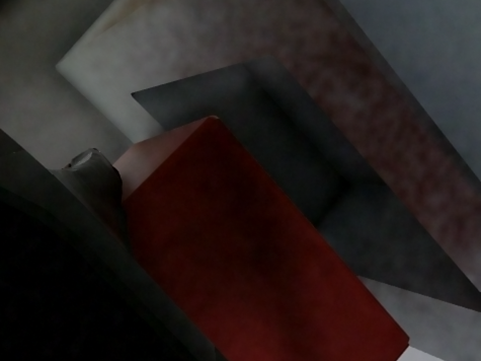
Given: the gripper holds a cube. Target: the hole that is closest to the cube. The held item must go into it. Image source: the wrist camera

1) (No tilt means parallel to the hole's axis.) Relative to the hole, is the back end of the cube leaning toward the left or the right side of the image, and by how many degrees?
Toward the left side, 5 degrees
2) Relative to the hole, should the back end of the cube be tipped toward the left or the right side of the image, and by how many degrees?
Toward the right side, 5 degrees
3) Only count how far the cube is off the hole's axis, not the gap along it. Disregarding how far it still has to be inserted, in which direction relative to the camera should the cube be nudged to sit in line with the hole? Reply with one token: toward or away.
toward
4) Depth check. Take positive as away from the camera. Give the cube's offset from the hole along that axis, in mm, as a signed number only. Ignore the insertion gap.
+17.4
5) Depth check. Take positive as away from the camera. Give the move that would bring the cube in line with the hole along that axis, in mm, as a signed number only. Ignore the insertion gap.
-17.4
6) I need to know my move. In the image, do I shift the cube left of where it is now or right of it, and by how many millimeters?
Right of it, 0.8 mm
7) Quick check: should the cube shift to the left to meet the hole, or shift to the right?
It should shift to the right.
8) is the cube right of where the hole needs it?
no
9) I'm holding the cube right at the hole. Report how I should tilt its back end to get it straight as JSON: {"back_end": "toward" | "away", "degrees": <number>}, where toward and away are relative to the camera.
{"back_end": "away", "degrees": 2}
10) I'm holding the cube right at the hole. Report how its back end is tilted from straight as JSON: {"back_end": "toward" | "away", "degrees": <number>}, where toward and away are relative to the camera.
{"back_end": "toward", "degrees": 2}
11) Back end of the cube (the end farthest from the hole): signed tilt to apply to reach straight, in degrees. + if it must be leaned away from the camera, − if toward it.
2°
